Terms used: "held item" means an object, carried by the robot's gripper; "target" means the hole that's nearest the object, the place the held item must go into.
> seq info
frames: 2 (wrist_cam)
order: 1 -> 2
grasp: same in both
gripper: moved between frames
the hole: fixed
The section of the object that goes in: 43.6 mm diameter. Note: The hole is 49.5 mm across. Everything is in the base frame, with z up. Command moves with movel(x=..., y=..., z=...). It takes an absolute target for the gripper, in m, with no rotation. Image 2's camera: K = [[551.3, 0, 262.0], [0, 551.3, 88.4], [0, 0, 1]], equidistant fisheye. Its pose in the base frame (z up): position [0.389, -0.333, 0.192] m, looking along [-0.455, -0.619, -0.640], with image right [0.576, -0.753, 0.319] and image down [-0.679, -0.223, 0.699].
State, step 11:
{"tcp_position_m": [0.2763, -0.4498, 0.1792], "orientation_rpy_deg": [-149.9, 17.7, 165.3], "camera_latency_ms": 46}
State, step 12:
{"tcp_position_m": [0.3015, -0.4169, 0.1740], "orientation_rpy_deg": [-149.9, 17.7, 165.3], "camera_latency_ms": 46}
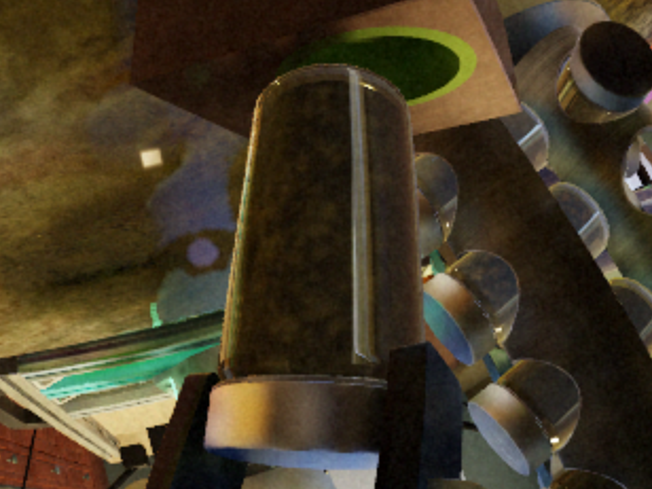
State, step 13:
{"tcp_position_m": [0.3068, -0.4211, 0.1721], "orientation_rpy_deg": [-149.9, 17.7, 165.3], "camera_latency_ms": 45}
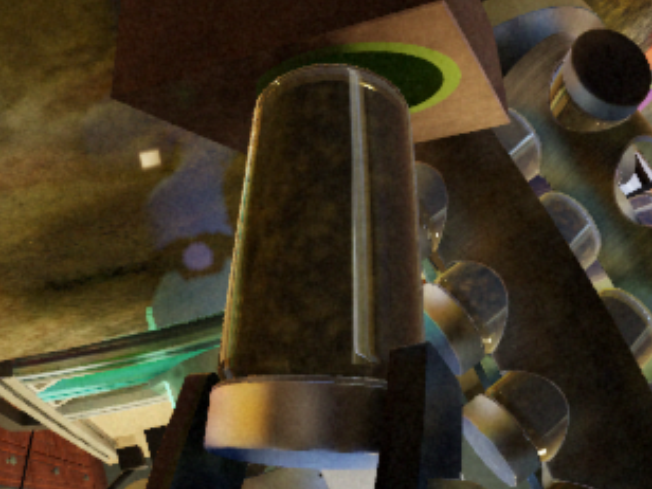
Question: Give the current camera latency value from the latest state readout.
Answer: 45 ms
